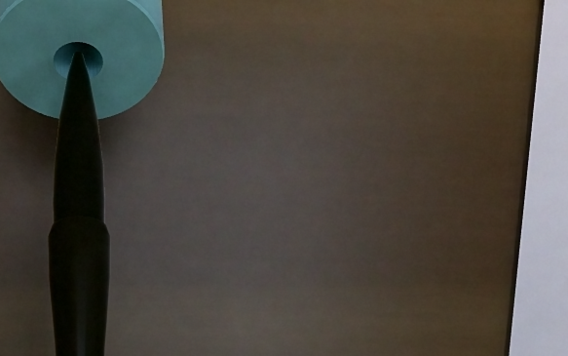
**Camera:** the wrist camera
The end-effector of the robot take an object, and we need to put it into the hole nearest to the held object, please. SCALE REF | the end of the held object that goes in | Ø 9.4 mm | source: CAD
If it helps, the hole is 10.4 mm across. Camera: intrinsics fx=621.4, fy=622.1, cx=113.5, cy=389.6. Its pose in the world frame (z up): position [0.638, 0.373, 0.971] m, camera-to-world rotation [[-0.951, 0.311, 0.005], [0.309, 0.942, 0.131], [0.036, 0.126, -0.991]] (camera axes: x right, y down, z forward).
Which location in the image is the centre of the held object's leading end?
[78, 52]

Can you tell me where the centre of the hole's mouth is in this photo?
[78, 62]

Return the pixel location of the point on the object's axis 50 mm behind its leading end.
[79, 289]

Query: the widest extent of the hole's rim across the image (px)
50 px

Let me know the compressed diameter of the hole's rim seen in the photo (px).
39 px

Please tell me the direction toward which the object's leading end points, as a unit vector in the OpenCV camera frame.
[-0.02, -0.98, 0.19]

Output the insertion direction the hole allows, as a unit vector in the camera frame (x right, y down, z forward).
[-0.02, -0.96, 0.28]

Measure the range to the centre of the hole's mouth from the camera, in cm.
14.7 cm

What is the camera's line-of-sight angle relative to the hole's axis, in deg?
46°

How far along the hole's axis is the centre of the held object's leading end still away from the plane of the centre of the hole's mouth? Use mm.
2 mm

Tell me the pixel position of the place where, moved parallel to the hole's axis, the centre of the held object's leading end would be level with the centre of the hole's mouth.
[78, 45]

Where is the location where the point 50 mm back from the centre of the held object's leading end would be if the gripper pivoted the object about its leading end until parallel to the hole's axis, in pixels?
[79, 279]

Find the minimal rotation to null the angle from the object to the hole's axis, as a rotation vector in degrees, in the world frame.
[5, -2, 0]

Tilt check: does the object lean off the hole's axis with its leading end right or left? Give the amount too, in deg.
0°

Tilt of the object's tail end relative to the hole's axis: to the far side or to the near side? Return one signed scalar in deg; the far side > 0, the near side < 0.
5

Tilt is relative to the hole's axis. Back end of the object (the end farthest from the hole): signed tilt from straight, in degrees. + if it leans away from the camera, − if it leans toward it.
5°

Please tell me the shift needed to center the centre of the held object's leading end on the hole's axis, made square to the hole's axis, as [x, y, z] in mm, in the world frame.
[0.6, 1.7, -4.1]

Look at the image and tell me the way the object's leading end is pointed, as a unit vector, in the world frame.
[-0.29, -0.91, -0.31]

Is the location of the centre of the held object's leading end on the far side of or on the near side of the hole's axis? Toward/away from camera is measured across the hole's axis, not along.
near side

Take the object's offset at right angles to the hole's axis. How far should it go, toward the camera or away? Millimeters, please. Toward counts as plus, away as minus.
-4 mm

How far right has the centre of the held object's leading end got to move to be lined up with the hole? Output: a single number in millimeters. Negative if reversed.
0

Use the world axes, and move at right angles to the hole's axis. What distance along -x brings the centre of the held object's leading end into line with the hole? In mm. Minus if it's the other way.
-1
